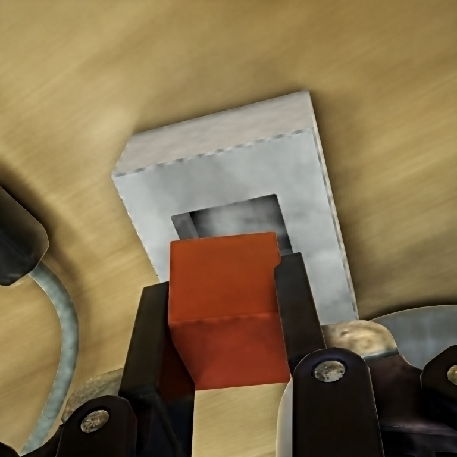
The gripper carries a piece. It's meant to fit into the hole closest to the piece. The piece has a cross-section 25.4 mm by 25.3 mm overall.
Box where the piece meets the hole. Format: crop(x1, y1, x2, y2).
crop(90, 150, 370, 430)
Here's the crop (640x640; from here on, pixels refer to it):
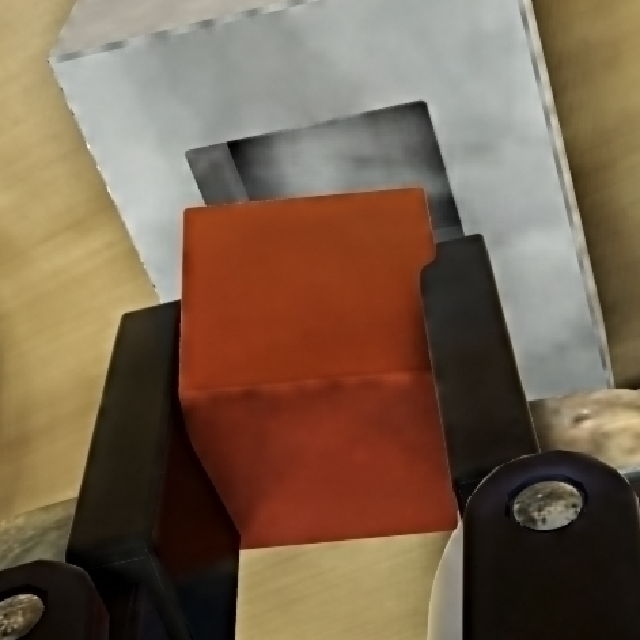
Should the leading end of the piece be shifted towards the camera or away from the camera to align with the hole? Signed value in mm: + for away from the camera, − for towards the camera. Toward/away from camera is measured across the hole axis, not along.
0
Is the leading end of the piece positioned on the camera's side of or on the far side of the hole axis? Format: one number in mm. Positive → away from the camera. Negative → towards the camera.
0
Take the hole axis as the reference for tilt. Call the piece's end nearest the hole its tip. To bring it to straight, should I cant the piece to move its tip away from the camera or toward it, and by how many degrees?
Tip away from the camera, 6°
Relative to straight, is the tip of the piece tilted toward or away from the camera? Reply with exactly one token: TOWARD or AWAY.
TOWARD
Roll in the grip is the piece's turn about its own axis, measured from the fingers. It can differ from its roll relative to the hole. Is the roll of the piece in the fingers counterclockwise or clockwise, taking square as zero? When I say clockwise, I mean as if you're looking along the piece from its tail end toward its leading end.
clockwise
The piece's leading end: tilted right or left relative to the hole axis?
left
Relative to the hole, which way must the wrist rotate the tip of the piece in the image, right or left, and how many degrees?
Right, 9 degrees
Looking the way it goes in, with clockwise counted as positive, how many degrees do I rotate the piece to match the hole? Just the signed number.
-13
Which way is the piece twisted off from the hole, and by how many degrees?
Clockwise, 13°
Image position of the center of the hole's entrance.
(336, 225)
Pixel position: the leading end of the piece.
(311, 280)
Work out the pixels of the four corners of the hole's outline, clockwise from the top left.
(183, 151), (425, 98), (482, 295), (260, 335)
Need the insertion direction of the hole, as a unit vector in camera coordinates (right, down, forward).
[0.08, -0.56, 0.82]
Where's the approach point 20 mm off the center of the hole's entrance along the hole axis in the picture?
(324, 339)
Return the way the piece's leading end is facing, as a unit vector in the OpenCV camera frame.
[-0.06, -0.65, 0.76]
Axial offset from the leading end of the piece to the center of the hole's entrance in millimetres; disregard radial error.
10 mm
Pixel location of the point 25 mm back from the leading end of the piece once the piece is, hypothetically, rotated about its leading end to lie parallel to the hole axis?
(290, 446)
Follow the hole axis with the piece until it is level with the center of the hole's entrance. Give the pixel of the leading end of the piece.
(318, 226)
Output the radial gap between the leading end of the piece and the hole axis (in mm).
2 mm
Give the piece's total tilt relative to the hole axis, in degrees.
10°
